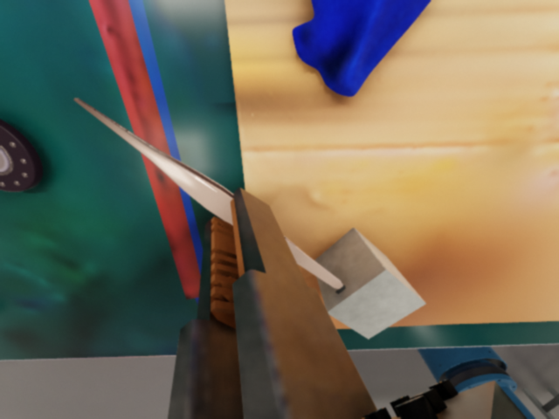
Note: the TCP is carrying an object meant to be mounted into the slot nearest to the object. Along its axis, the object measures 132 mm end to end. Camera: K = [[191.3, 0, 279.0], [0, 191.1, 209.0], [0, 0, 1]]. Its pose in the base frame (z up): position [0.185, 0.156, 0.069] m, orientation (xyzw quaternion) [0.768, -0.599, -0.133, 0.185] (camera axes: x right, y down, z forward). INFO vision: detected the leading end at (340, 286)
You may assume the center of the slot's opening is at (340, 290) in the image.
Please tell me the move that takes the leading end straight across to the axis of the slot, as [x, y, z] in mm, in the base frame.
[-1.2, 0.6, 0.8]

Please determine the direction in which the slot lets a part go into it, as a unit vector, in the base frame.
[-0.46, -0.89, 0.00]

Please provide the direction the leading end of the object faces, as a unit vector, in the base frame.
[-0.48, -0.87, -0.05]

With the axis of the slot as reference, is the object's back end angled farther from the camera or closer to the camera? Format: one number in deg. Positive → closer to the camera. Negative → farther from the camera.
3
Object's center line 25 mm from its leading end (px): (310, 265)
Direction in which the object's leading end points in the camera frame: [0.73, 0.58, 0.36]
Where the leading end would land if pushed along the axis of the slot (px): (341, 287)
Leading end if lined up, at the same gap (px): (338, 288)
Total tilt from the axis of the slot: 3°
